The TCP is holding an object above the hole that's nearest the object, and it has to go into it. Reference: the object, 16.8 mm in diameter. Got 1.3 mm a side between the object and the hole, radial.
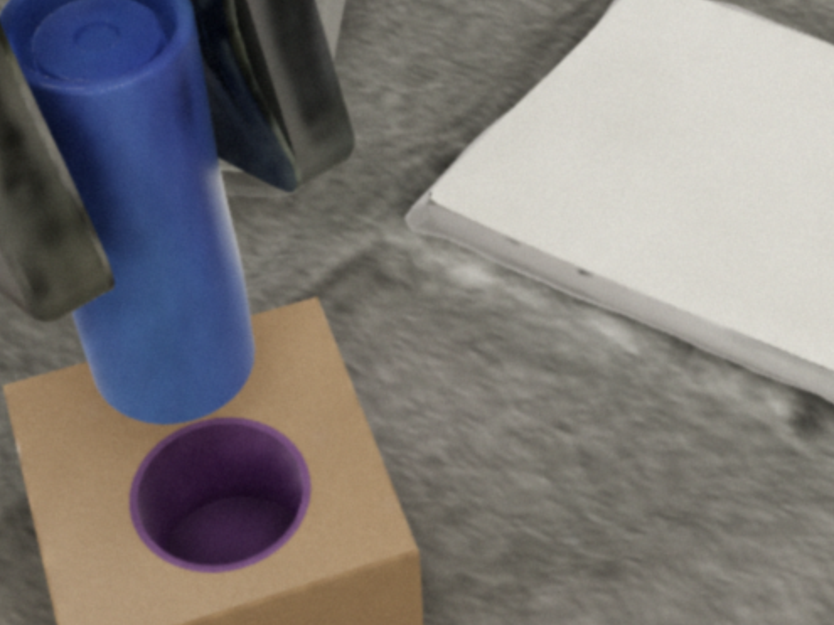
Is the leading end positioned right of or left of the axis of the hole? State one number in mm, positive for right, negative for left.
-1
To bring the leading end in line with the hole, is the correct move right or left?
Right
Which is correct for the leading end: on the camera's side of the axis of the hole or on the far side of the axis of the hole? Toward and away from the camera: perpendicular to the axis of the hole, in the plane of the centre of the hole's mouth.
Camera's side
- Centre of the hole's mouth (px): [220, 492]
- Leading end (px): [173, 357]
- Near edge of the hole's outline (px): [237, 562]
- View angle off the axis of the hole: 32.9°
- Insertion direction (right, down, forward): [0.02, 0.61, 0.80]
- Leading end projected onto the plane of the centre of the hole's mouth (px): [210, 503]
